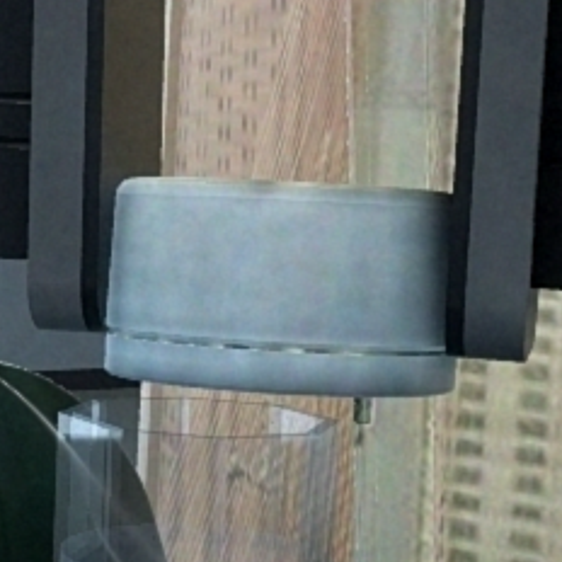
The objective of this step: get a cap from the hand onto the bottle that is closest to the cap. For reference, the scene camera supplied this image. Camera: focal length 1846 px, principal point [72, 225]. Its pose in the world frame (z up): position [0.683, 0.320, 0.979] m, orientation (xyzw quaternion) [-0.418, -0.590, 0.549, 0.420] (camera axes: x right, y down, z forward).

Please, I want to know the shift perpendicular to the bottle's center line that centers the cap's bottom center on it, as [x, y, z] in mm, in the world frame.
[-2.7, -7.7, 0.0]

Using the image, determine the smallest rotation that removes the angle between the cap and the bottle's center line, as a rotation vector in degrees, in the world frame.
[0, 3, 0]

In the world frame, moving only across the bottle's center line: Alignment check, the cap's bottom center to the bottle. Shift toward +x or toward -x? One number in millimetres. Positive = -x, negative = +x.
3

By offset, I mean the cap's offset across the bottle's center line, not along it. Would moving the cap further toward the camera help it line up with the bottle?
No

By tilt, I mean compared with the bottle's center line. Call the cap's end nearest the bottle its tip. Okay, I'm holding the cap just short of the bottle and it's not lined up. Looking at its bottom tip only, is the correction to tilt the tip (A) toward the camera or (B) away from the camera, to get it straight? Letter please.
B

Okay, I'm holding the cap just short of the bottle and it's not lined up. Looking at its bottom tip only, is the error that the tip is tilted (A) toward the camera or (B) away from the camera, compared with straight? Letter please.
A

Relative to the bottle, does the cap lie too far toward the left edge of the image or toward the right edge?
It lies too far toward the right edge.

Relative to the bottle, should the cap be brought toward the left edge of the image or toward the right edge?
It should be brought toward the left edge.

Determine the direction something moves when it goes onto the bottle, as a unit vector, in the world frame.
[0.00, 0.00, -1.00]

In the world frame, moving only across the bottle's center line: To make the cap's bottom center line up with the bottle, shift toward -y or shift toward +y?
-y

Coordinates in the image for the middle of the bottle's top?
[200, 416]

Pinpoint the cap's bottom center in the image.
[278, 380]

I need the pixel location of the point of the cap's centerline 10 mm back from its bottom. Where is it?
[283, 270]

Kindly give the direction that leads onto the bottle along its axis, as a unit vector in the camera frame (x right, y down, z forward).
[-0.04, 1.00, 0.05]

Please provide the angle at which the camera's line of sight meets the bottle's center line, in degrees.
82 degrees

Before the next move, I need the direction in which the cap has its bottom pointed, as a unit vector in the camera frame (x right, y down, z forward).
[-0.05, 1.00, 0.00]

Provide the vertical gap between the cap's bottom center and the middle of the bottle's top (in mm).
4 mm

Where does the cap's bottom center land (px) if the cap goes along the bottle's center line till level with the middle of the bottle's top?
[276, 426]
